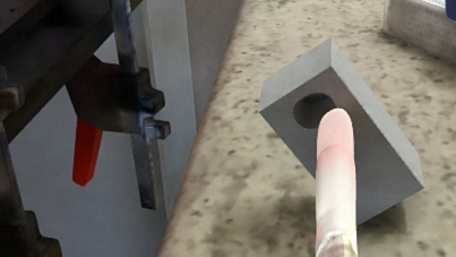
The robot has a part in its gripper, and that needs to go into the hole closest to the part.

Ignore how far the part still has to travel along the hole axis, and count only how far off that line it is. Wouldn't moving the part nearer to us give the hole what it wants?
Yes

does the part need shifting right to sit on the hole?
no

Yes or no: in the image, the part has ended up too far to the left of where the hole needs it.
No
